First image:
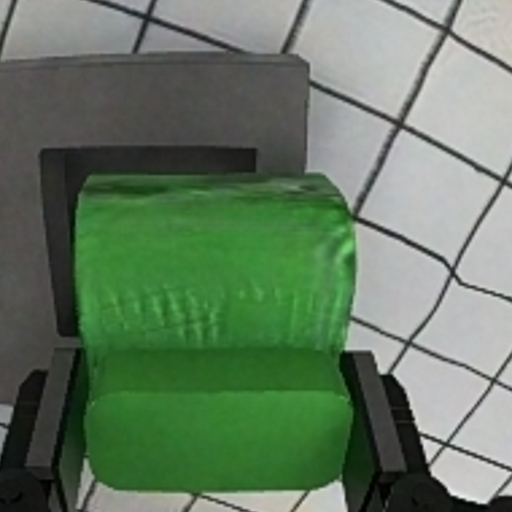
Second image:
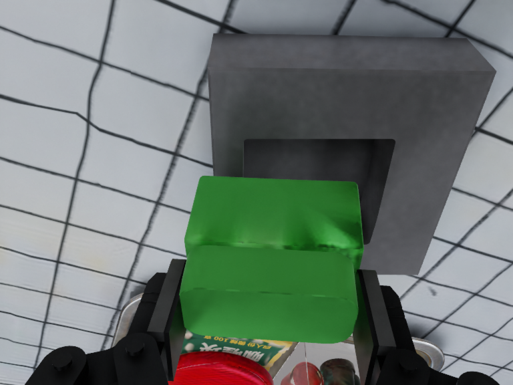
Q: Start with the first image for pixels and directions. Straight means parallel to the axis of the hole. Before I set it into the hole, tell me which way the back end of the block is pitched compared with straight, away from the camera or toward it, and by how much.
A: Toward the camera by 2°
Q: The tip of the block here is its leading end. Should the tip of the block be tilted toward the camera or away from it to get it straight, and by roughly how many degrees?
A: Toward the camera, 2°
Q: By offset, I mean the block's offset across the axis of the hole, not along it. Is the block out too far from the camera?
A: No
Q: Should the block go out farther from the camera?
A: Yes
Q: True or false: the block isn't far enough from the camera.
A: True
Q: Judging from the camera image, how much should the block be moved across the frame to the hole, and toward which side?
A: 18 mm toward the left
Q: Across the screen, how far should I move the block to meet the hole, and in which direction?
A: 18 mm to the left
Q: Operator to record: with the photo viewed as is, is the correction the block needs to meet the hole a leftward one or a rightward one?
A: Leftward
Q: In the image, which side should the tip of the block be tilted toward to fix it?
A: Right
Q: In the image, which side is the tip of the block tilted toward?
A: Left
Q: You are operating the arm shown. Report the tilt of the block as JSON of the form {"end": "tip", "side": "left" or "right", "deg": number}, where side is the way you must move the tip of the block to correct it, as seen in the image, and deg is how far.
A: {"end": "tip", "side": "right", "deg": 4}
